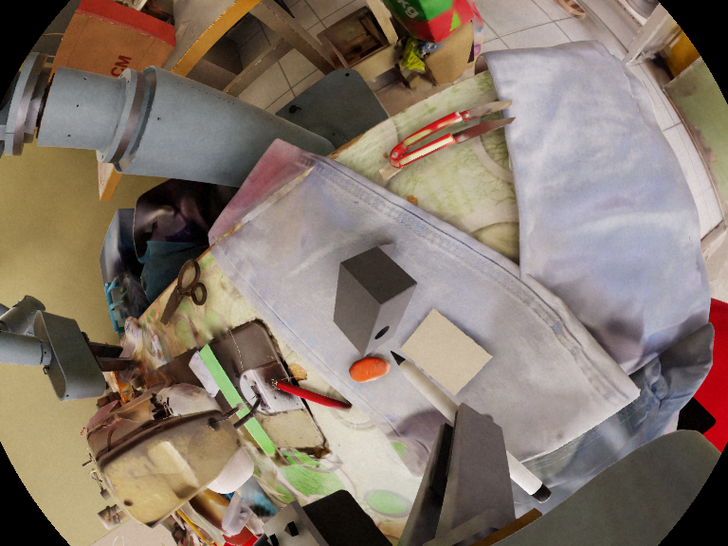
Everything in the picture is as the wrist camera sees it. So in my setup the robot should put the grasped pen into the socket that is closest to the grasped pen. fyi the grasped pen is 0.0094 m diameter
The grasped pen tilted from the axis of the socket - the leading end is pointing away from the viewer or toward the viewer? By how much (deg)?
Away, 8°
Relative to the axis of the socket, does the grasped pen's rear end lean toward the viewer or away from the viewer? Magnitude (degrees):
Toward, 8°
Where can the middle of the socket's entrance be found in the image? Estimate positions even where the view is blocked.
(382, 332)
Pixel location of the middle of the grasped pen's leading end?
(390, 350)
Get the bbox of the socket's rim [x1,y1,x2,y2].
[374, 325, 389, 339]
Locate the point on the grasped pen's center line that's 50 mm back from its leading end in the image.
(446, 406)
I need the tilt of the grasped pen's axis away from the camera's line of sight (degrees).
70°
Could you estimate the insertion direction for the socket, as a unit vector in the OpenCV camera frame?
[-0.63, -0.63, 0.46]
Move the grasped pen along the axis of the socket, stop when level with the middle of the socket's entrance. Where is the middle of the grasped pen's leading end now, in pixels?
(377, 336)
